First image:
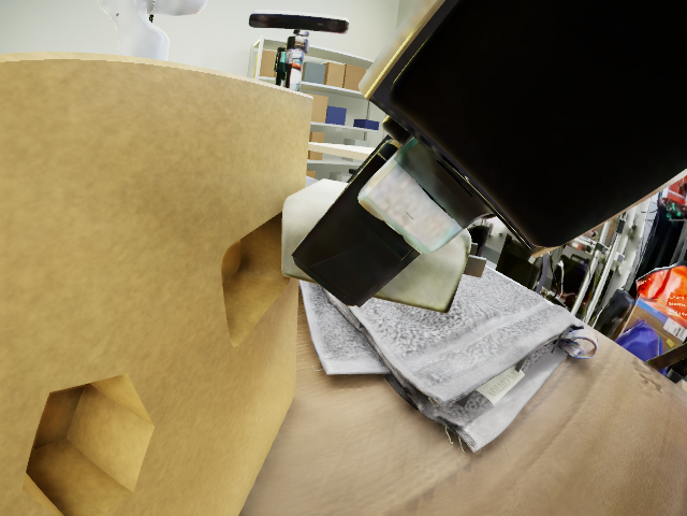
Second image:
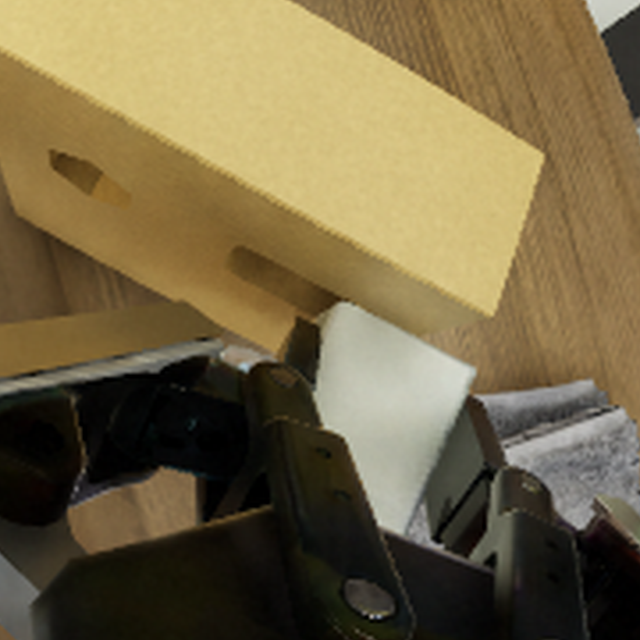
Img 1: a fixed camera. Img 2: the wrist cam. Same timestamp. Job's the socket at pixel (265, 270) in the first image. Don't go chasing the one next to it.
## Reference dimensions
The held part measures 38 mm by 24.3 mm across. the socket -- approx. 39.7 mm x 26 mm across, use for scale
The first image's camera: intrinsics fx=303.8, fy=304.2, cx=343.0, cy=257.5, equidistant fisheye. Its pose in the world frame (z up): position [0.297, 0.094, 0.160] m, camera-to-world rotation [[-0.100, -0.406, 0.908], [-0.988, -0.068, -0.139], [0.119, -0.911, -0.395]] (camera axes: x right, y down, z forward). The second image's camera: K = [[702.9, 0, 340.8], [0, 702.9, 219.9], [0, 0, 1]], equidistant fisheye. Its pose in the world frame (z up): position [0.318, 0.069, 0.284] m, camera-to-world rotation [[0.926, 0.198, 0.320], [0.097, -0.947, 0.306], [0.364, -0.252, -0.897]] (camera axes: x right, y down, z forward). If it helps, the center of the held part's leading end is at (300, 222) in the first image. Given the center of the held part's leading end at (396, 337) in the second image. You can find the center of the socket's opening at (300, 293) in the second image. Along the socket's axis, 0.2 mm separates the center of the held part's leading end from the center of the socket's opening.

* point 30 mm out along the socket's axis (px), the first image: (382, 295)
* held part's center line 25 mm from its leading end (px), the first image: (377, 238)
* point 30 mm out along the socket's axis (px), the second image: (249, 406)
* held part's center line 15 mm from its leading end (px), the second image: (373, 393)
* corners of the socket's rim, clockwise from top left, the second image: (238, 242), (391, 322), (351, 336), (218, 266)
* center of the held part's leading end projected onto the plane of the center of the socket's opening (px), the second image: (397, 336)
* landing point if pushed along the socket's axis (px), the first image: (300, 222)

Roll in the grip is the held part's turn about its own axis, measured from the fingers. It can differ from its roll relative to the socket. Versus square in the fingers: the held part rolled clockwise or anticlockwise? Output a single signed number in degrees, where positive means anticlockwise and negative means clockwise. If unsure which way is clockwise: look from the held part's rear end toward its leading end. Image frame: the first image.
-7.2

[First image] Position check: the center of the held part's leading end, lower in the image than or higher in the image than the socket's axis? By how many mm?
higher, 15.1 mm

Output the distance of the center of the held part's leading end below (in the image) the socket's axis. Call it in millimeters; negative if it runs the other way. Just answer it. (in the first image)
-15.1

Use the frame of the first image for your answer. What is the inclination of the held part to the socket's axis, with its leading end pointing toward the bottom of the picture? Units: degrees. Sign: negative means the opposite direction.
-1.3

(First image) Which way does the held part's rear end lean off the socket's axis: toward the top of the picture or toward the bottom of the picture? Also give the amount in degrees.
down, 1.3°

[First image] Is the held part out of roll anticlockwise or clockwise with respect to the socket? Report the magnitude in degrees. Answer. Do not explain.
clockwise, 0.4°

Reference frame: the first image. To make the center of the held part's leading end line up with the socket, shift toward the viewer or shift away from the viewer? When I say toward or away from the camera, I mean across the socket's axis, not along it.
toward
